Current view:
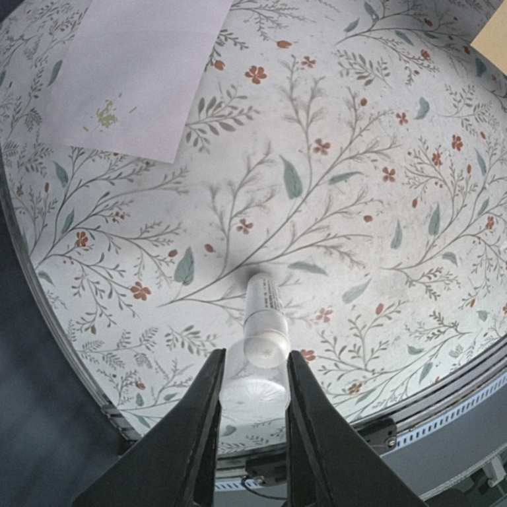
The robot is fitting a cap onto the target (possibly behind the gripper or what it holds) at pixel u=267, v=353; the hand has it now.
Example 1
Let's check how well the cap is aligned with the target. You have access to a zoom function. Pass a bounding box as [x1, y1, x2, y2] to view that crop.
[190, 300, 320, 430]
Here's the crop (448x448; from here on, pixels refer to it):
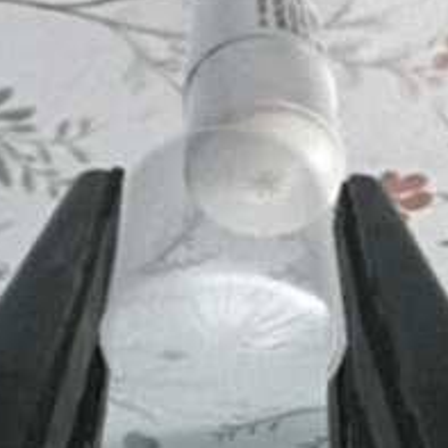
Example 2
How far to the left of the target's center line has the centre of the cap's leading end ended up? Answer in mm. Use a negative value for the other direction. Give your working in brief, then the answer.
Leading end at (224, 211), target at (265, 184)
Gap along the axis ≈ 12.6 mm
Pushed straight on, it lands at (224, 157)
Its miss has a component of 39.5 px left
Scale that way ≈ 7.21 px/mm
Offset = 39.5 / 7.21 = 5.5 mm
=> 5.5
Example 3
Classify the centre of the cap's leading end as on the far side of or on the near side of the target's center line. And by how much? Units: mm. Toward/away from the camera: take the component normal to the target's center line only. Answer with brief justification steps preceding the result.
Leading end at (224, 211), target at (265, 184)
Gap along the axis ≈ 12.6 mm
Pushed straight on, it lands at (224, 157)
Its miss has a component of 28.9 px to the near side
Scale that way ≈ 5.8 px/mm
Offset = 28.9 / 5.8 = 5.0 mm
=> 5.0 mm to the near side
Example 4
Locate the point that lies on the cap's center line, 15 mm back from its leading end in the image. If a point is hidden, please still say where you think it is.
(223, 288)
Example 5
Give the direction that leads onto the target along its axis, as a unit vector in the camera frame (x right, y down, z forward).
[0.01, -0.23, 0.97]
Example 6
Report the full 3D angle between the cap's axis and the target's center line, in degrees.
1
